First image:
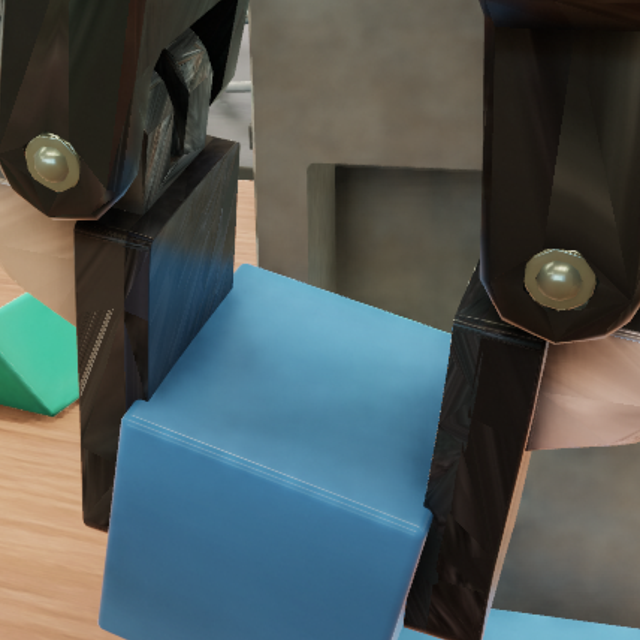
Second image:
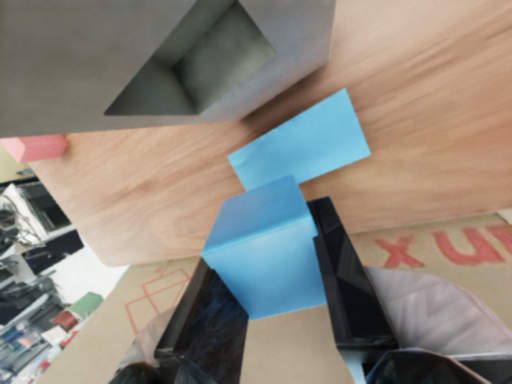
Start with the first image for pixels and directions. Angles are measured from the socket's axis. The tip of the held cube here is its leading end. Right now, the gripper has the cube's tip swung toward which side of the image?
Right

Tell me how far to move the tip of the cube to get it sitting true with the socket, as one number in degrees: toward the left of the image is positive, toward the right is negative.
3°

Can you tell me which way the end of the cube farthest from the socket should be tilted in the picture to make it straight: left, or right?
Right

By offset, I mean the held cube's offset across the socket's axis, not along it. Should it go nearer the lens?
Yes

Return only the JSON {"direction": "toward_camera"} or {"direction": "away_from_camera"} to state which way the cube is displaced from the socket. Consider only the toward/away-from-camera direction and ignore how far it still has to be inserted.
{"direction": "away_from_camera"}

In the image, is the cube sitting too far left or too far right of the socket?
Left

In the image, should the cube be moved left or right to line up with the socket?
Right

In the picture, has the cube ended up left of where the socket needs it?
Yes

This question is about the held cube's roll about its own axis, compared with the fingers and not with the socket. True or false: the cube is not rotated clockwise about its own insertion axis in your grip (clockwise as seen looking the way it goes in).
False

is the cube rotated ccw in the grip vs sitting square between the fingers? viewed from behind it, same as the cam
no

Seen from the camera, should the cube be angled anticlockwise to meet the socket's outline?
Yes

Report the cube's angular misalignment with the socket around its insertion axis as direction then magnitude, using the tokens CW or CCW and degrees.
CW 14

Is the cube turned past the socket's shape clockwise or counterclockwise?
clockwise

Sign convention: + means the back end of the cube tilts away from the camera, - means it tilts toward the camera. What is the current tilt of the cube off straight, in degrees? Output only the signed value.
+10

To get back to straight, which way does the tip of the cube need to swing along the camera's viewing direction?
Away from the camera
